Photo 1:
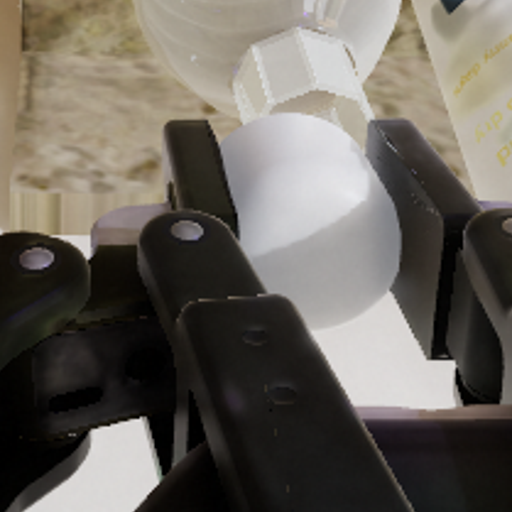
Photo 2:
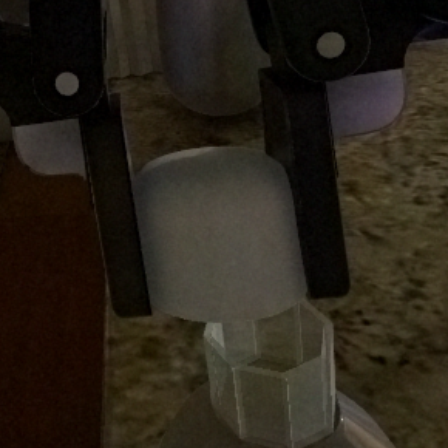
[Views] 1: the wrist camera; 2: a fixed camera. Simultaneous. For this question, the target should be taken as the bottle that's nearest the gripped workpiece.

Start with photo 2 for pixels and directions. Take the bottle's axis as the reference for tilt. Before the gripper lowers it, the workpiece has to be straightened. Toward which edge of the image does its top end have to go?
Right
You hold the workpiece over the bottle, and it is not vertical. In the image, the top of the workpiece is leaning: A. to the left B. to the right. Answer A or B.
A
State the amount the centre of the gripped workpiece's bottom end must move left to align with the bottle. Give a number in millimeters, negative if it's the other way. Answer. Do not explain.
-7
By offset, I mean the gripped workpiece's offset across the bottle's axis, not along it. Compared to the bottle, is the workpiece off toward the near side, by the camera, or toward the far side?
Toward the near side, 2 mm.
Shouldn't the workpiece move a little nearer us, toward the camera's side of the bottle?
No
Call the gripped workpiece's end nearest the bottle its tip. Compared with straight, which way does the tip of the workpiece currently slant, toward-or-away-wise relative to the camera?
Toward the camera
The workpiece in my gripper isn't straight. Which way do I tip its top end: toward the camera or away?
Toward the camera.
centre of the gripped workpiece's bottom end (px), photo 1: (285, 193)
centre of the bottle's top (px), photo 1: (313, 137)
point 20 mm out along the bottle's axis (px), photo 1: (338, 213)
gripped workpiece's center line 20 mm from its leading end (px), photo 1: (310, 250)
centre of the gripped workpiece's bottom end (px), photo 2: (222, 284)
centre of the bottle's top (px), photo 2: (266, 329)
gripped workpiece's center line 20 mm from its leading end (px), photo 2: (206, 178)
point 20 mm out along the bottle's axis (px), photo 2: (258, 243)
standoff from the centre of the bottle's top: 13 mm
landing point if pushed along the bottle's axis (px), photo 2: (229, 338)
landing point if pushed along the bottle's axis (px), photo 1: (272, 145)
